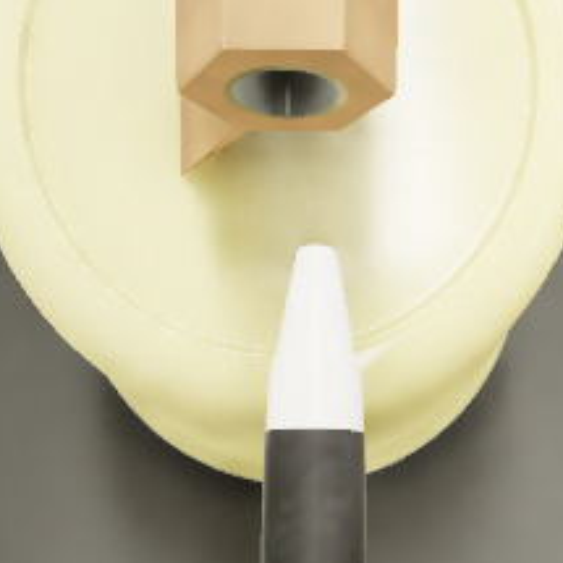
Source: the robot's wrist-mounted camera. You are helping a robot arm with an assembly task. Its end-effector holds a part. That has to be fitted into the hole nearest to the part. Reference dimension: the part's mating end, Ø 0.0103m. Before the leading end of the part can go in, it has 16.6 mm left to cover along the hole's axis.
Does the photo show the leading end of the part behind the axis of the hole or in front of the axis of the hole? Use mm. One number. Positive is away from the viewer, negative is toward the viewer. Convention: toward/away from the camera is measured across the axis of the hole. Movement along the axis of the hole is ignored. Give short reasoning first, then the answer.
Leading end at (316, 249), hole at (286, 94)
Gap along the axis ≈ 16.6 mm
Pushed straight in, it lands at (317, 80)
Its miss has a component of 14.0 px toward the viewer
Scale that way ≈ 4.25 px/mm
Offset = 14.0 / 4.25 = 3.3 mm
=> -3.3
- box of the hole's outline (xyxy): [233, 69, 339, 115]
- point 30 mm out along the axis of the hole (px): (285, 385)
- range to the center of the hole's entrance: 11.6 cm
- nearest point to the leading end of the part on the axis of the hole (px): (285, 257)
